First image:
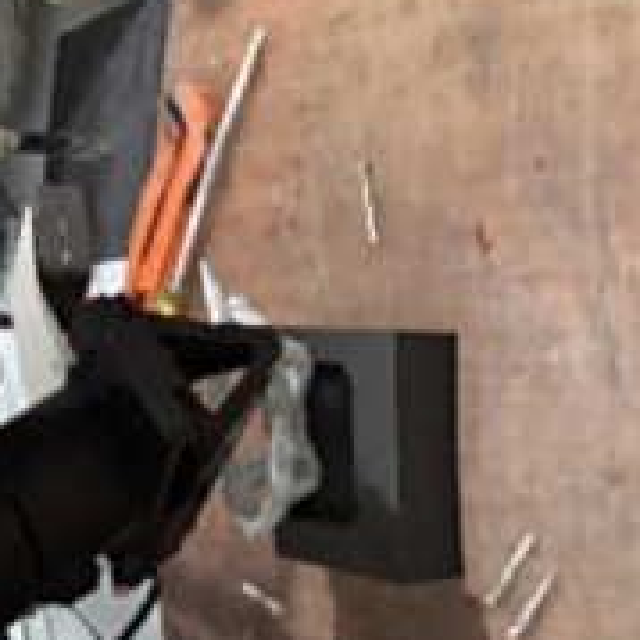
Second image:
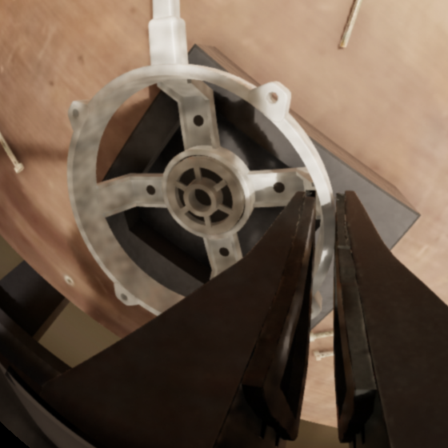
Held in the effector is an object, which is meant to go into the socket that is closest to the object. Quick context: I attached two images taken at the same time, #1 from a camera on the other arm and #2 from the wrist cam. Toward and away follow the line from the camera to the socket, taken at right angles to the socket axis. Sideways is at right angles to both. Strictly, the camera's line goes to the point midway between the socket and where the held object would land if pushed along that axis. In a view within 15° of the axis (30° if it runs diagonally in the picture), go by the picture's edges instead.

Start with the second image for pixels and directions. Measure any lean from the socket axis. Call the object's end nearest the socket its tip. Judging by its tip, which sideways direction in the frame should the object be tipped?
Left
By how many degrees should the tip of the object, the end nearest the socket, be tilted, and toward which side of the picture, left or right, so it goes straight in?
8° to the left
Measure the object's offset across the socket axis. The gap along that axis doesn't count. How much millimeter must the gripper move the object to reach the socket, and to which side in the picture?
6.5 mm to the right
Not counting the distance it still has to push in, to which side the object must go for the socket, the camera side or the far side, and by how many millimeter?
To the far side, 13.3 mm.
